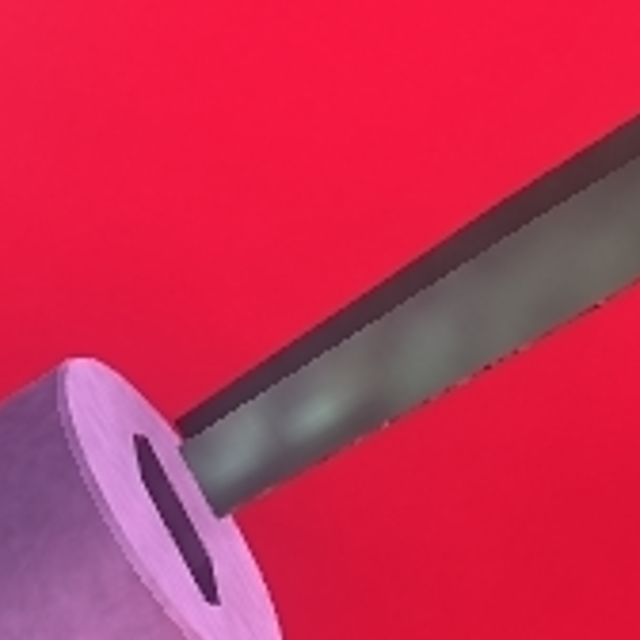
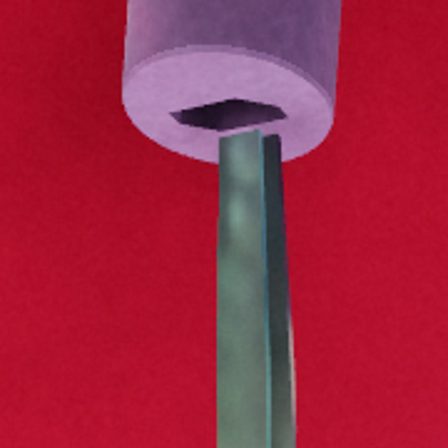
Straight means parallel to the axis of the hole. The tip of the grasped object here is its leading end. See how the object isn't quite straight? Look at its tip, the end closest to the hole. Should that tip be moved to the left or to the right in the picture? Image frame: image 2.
Right
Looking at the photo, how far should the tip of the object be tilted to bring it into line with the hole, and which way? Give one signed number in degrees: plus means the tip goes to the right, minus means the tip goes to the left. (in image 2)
6°
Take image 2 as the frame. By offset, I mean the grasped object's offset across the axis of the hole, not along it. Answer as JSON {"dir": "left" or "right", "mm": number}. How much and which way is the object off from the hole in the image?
{"dir": "right", "mm": 2.4}
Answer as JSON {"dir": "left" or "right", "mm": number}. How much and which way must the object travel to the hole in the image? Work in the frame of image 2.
{"dir": "left", "mm": 2.4}
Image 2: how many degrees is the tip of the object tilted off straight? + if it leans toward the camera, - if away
+6°
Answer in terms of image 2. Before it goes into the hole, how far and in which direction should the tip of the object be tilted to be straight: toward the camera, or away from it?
6° away from the camera
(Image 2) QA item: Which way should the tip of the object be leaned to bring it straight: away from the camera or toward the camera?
The tip should be leaned 6° away from the camera.
